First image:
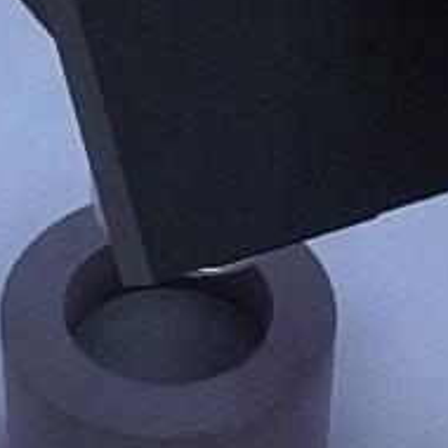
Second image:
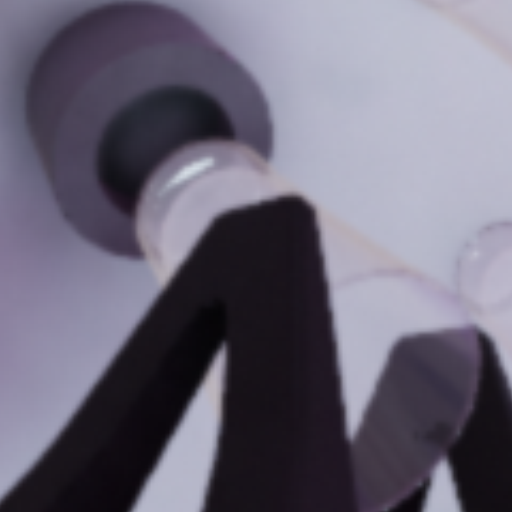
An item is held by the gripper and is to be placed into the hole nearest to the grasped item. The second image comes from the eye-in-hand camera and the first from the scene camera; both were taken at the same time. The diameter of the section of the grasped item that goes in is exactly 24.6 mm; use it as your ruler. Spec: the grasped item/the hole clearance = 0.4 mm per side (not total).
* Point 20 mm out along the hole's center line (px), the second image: (202, 203)

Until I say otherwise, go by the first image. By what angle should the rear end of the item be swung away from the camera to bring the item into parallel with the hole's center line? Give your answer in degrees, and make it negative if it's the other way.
-2

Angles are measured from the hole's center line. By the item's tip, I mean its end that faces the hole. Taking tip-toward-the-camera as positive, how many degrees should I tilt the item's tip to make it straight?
-2 degrees
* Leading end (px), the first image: (194, 211)
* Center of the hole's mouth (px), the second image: (167, 154)
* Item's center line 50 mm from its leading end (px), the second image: (344, 379)
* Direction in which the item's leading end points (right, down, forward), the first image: [0.02, 0.72, 0.70]

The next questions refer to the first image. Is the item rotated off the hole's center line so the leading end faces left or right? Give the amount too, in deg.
Left, 1°
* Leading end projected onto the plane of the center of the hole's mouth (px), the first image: (193, 301)
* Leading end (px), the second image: (203, 204)
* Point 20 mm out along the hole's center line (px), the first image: (168, 186)

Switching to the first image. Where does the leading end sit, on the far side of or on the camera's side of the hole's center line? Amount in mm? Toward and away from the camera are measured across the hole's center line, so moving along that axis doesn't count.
Far side, 0.7 mm

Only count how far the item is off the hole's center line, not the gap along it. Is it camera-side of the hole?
No.
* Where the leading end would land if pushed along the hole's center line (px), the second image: (176, 167)
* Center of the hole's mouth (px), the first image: (167, 305)

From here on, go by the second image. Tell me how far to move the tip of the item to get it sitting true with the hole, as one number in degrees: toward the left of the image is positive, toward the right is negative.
-2°

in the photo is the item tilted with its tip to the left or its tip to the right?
left

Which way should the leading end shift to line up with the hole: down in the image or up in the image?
Up

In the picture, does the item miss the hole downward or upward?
It misses downward in the picture.
